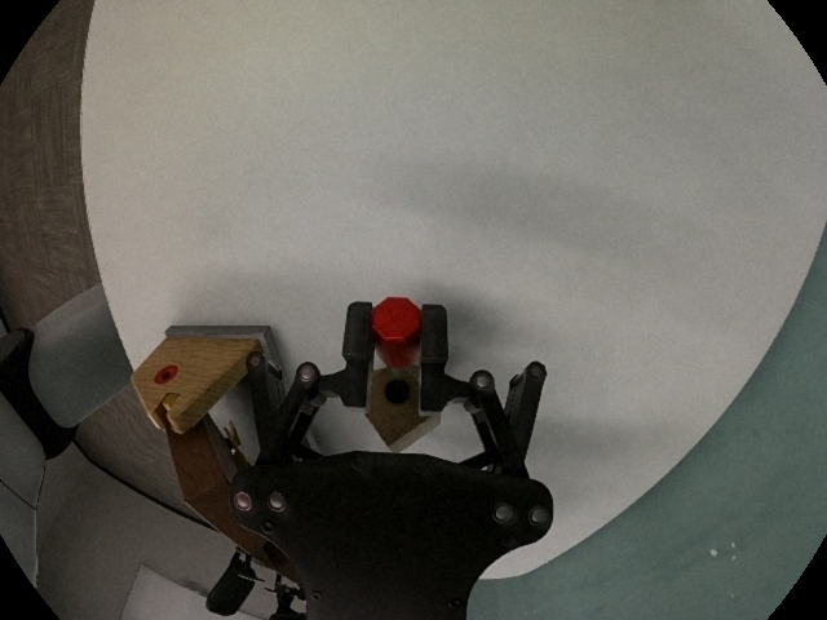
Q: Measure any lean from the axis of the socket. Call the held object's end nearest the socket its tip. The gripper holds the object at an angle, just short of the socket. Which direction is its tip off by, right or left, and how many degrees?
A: Left, 3.5 degrees
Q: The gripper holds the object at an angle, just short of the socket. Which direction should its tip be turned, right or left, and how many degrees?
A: Right, 3.5 degrees
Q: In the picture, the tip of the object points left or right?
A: left
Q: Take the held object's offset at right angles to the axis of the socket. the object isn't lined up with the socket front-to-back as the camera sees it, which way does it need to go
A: forward, toward the camera
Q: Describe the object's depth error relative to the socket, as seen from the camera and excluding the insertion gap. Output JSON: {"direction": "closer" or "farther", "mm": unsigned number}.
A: {"direction": "farther", "mm": 8}
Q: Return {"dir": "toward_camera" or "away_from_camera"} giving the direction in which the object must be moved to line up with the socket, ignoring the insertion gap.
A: {"dir": "toward_camera"}
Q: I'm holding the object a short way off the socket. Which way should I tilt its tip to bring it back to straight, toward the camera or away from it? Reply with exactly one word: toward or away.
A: toward
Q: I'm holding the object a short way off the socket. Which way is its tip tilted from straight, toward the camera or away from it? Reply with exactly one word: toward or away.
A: away
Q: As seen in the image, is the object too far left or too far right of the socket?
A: Too far right
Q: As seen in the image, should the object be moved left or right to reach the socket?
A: Left
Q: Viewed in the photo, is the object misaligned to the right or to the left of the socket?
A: Right
